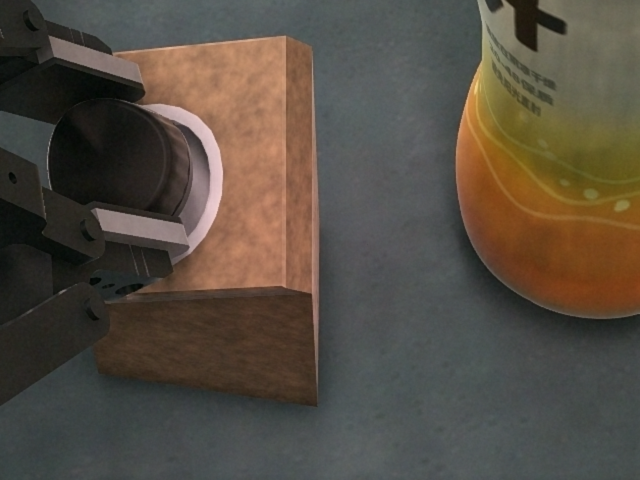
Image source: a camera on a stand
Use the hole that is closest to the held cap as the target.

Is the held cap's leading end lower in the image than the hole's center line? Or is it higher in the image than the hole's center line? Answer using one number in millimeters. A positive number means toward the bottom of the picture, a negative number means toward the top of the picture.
-1.0

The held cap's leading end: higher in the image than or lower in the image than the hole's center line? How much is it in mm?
1.0 mm higher

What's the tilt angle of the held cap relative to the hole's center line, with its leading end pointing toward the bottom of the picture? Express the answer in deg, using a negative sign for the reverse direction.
+6.4

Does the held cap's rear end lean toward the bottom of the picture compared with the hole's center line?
No

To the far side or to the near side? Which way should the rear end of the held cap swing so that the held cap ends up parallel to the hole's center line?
Far side

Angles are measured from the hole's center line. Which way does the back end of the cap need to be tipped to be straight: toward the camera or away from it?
The back end needs to be tipped away from the camera.

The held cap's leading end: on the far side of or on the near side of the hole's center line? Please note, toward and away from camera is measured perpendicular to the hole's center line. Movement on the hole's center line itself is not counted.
Far side

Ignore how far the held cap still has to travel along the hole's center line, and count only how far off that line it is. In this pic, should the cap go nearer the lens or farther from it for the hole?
Nearer
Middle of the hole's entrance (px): (147,186)
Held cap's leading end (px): (129,176)
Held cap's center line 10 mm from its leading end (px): (114,167)
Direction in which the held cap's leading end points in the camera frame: [0.25, 0.18, 0.95]
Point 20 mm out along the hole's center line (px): (102,174)
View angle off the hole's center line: 30.4°
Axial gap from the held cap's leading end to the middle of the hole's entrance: 6.1 mm
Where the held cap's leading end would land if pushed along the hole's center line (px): (142,180)
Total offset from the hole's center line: 1.9 mm
